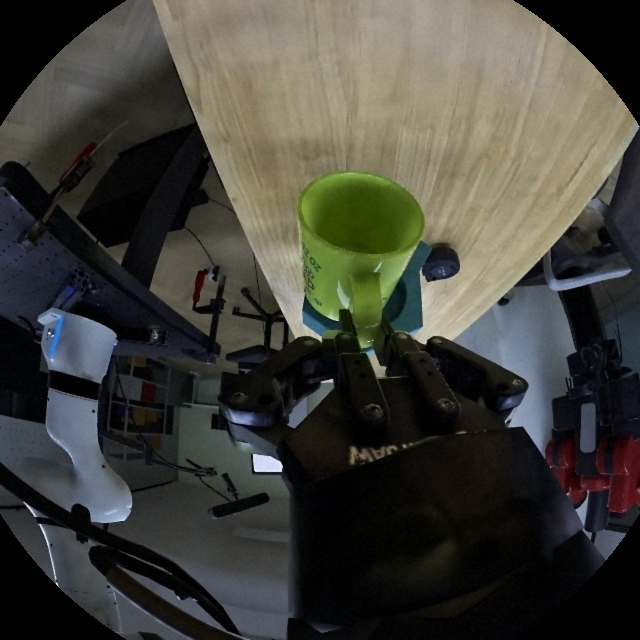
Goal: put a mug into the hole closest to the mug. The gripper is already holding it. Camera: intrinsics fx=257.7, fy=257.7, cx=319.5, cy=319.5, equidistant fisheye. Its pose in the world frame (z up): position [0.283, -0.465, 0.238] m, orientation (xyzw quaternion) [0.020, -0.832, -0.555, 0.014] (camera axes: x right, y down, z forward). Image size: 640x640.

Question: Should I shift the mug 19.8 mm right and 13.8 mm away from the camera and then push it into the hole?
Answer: Yes. It's already straight, so go ahead.
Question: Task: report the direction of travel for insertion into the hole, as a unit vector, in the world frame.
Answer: [-0.01, 1.00, 0.00]
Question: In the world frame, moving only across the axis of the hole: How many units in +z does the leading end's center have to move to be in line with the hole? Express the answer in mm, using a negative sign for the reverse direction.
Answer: -6.4
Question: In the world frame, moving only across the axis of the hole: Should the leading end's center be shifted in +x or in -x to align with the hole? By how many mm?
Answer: -x, 23.3 mm
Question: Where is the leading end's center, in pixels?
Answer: (347, 282)
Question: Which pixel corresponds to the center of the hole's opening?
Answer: (366, 287)
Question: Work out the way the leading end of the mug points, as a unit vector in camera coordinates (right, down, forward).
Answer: [-0.02, 0.39, 0.92]
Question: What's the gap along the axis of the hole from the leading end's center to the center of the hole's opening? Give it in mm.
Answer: 19.9 mm
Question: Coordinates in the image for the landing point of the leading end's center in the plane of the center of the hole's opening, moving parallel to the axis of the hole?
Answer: (344, 292)
